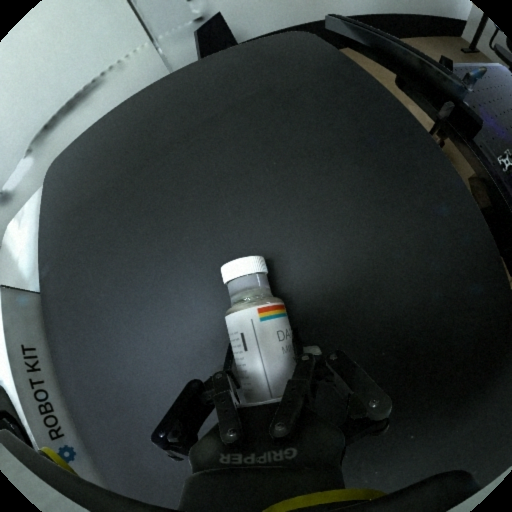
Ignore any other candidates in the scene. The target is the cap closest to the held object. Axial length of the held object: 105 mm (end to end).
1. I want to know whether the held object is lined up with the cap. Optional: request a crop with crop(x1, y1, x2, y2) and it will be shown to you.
crop(150, 210, 340, 400)
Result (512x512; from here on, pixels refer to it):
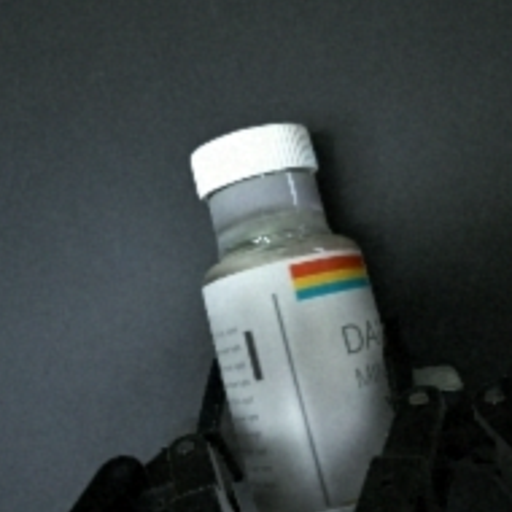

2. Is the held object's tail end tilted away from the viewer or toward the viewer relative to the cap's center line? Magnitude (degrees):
6° toward
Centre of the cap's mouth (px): (259, 184)
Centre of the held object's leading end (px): (261, 191)
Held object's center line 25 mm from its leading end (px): (280, 267)
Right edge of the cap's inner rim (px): (311, 171)
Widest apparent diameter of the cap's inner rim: 106 px
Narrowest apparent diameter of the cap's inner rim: 17 px
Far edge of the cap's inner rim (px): (261, 192)
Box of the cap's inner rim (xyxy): [207, 168, 310, 199]
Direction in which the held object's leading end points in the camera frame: [-0.24, -0.90, 0.35]
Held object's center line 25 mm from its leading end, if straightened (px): (282, 267)
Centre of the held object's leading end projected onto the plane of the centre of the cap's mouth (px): (259, 182)
